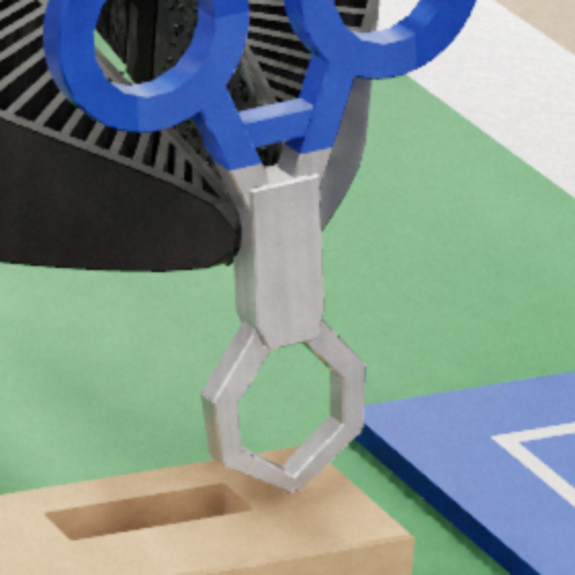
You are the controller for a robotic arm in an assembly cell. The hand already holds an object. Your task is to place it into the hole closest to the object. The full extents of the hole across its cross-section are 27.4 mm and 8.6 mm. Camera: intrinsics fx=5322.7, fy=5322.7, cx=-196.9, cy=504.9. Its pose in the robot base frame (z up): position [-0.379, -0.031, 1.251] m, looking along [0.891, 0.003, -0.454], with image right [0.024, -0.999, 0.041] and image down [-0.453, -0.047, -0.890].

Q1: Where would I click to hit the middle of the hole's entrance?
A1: (148, 511)
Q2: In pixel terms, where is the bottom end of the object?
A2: (288, 488)
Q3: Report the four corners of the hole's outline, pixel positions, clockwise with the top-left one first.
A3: (42, 512), (224, 482), (254, 510), (70, 541)
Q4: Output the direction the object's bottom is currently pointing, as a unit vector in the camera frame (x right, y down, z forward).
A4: [0.08, 0.91, 0.41]
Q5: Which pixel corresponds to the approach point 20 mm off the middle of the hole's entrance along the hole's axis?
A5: (159, 376)
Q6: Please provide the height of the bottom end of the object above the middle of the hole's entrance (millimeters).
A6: 3.7 mm
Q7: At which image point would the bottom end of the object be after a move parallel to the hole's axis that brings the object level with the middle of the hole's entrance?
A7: (286, 513)
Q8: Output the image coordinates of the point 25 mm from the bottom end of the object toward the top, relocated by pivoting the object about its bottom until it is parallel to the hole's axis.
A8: (304, 318)
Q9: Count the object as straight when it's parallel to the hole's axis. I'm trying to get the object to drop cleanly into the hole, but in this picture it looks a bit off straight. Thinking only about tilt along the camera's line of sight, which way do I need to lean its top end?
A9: Toward the camera
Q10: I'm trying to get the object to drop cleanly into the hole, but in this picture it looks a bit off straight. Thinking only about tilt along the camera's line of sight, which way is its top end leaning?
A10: Away from the camera
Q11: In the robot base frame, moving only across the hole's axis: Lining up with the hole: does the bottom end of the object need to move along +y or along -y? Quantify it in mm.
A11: +y, 18.5 mm
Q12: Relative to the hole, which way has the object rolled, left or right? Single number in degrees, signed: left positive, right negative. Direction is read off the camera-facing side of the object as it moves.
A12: 1
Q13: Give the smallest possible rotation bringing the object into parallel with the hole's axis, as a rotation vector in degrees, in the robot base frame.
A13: [7, -2, 0]
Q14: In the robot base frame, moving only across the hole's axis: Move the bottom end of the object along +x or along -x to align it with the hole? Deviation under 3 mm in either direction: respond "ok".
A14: ok
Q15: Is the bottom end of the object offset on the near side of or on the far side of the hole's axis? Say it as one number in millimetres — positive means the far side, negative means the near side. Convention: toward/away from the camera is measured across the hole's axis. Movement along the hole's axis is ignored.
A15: 3.0
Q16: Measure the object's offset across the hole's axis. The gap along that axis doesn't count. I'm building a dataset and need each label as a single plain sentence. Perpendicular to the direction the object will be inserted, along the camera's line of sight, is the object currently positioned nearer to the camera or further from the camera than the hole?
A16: It is positioned further from the camera.
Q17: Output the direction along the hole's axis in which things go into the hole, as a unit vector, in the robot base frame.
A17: [0.00, 0.00, -1.00]
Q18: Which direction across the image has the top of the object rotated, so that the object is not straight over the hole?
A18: Left
